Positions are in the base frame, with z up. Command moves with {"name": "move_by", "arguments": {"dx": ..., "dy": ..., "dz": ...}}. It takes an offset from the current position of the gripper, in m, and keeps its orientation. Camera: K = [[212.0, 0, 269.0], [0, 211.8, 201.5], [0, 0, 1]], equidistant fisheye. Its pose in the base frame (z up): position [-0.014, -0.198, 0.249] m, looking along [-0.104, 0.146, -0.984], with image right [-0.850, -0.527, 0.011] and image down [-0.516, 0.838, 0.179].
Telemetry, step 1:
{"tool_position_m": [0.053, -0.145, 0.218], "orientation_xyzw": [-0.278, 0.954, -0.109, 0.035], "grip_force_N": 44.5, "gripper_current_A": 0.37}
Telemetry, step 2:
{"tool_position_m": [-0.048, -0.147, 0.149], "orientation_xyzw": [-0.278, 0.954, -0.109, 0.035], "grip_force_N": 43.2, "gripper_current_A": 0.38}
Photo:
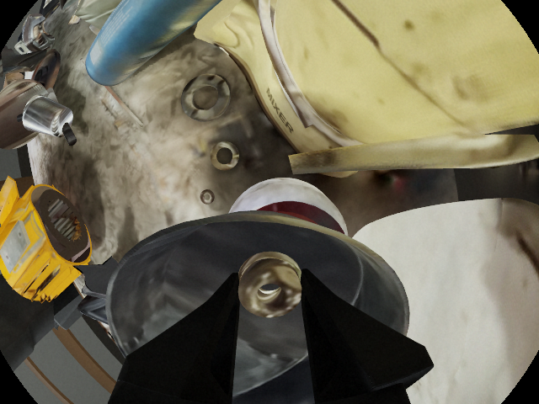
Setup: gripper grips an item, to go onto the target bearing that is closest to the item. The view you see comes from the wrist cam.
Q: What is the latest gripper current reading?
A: 0.38 A

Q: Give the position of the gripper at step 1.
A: [0.053, -0.145, 0.218]

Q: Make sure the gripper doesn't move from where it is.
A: {"name": "move_by", "arguments": {"dx": 0.000, "dy": 0.000, "dz": 0.000}}

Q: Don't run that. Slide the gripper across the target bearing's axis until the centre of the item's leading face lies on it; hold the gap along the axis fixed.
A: {"name": "move_by", "arguments": {"dx": -0.002, "dy": 0.003, "dz": 0.000}}
